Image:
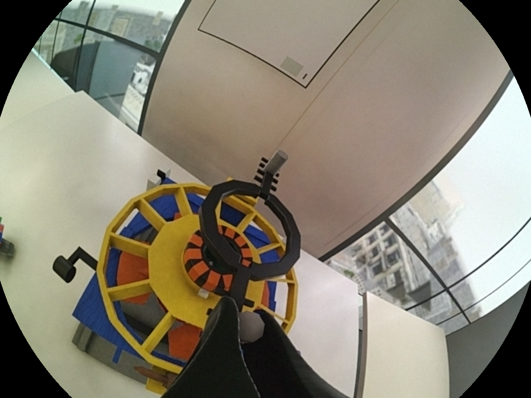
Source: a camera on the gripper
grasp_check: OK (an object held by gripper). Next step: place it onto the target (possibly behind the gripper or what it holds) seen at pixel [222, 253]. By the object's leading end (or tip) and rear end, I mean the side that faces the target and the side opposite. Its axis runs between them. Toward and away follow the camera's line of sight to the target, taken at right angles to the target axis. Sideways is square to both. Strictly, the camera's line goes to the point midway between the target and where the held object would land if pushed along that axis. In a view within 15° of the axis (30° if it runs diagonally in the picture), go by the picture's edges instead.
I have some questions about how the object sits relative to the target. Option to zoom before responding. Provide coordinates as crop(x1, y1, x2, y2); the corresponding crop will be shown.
crop(20, 98, 320, 398)
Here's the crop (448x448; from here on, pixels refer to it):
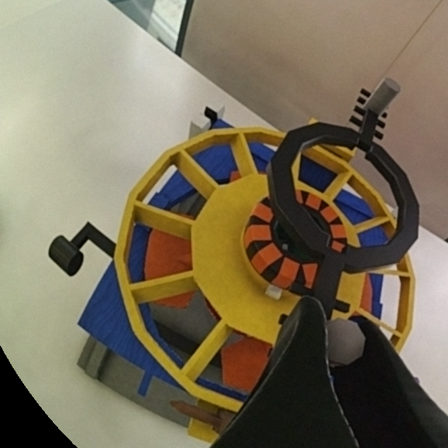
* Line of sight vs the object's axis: 44 deg
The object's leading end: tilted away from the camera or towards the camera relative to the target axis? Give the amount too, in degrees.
0 deg
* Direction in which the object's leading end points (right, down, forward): [-0.53, 0.61, 0.59]
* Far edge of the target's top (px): [329, 203]
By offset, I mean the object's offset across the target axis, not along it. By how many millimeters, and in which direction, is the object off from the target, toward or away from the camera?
13 mm away from the camera
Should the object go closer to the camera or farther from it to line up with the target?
Closer
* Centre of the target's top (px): [302, 232]
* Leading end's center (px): [346, 194]
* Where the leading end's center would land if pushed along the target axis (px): [318, 223]
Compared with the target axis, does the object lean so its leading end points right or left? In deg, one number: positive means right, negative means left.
0
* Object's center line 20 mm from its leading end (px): [366, 173]
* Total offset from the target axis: 13 mm
